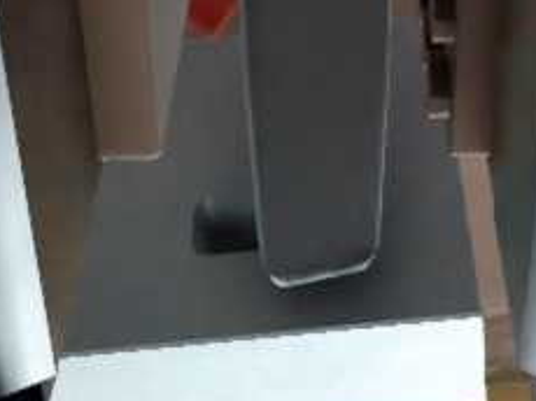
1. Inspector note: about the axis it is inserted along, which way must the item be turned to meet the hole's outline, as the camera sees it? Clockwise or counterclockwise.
clockwise
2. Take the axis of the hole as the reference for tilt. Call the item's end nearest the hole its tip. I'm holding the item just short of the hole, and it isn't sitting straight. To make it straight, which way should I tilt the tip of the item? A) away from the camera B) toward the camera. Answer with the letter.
B
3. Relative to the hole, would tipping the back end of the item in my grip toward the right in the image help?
No
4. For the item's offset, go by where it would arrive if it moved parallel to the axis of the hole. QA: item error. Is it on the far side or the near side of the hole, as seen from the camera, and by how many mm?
Near side, 10.1 mm
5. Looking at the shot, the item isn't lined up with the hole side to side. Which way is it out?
Right
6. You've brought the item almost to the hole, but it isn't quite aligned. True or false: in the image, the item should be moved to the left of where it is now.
True
